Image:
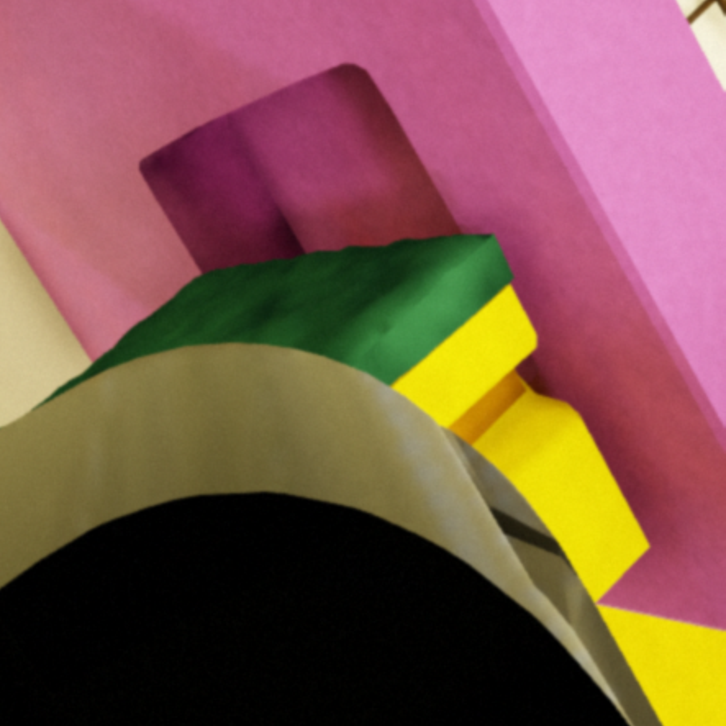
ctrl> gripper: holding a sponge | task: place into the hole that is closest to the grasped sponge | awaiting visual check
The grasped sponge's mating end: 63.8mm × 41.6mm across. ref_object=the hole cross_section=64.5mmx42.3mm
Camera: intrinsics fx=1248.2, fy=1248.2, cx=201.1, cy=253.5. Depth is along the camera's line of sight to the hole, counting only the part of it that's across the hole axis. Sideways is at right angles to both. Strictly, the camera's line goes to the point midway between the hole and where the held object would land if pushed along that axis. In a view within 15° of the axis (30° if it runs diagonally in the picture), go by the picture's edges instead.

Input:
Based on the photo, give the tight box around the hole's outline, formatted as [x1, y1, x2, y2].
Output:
[130, 52, 548, 386]
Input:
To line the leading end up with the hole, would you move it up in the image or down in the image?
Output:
up
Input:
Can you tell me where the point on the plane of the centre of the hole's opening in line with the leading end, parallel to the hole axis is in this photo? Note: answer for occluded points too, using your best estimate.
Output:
(418, 366)
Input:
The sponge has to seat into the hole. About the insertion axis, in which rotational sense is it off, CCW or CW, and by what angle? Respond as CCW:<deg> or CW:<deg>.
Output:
CW:2
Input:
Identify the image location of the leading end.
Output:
(405, 376)
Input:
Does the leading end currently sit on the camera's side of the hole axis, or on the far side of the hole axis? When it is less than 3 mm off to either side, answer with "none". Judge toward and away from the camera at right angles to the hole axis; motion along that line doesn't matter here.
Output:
camera's side
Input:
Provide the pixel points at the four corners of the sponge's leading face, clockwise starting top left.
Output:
(213, 260), (495, 221), (666, 536), (345, 480)
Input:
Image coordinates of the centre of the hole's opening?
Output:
(306, 252)
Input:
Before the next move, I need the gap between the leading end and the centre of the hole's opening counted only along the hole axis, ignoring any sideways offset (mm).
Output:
2.4
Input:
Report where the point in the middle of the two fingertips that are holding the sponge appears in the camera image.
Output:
(188, 656)
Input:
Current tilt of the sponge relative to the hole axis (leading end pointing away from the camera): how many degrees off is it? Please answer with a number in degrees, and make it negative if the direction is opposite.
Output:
0
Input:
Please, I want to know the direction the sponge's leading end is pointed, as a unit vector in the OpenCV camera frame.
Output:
[0.74, -0.53, 0.41]
